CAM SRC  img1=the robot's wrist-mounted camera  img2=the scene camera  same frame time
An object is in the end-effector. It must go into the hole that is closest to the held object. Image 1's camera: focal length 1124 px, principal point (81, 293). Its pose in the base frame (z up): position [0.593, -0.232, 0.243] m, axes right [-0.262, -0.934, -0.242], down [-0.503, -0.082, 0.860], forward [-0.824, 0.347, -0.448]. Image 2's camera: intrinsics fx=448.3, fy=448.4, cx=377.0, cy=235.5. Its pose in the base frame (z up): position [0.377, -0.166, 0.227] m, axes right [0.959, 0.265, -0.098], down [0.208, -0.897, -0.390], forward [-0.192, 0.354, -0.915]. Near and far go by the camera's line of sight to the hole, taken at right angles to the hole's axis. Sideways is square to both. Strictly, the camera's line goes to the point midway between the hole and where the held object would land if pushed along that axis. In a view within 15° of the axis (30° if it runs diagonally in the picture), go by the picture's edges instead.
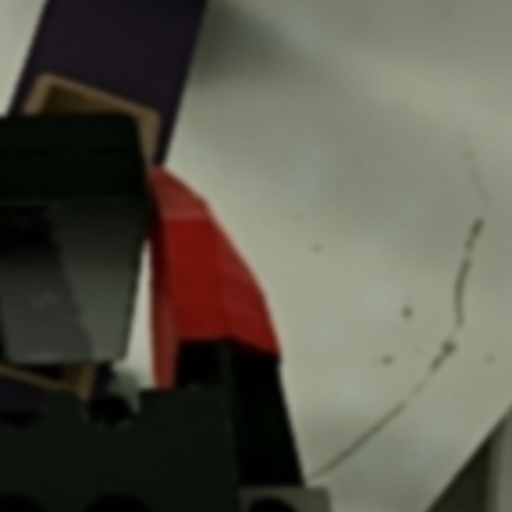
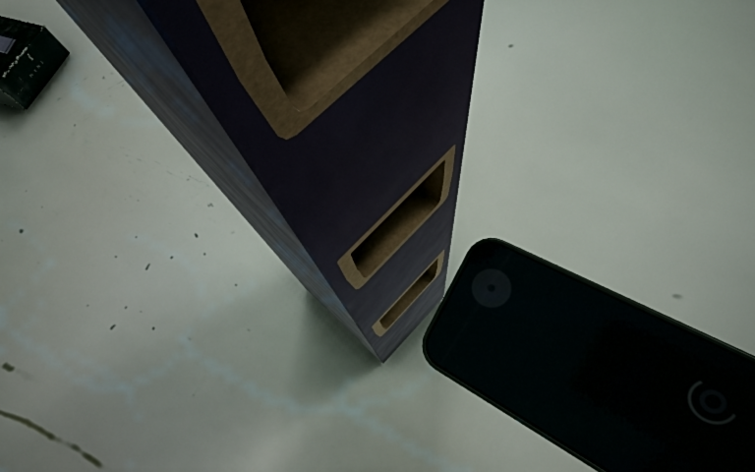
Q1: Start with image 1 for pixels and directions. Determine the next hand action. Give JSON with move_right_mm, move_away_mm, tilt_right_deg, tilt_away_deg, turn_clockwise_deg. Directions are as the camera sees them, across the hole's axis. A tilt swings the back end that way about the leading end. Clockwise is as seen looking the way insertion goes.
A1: {"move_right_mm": -7.6, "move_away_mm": 4.8, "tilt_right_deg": 9, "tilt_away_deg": 9, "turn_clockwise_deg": 17}
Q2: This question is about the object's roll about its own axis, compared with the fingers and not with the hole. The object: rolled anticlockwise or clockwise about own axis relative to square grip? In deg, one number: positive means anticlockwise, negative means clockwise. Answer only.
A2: 1.4
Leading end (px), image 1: (64, 330)
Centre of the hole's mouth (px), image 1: (28, 333)
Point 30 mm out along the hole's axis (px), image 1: (50, 284)
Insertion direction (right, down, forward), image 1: [-0.21, 0.40, 0.89]
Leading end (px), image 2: (454, 295)
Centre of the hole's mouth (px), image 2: (401, 223)
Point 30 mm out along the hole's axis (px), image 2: (502, 306)
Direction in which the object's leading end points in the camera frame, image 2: [-0.81, -0.42, 0.40]
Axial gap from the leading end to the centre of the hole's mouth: 21 mm
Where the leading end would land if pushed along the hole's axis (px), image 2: (380, 233)
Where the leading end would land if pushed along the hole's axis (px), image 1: (47, 362)
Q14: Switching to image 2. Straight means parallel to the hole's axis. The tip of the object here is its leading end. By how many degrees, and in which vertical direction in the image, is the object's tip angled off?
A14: 11.7° down
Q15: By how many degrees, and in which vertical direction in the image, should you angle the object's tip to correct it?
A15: 11.7° up
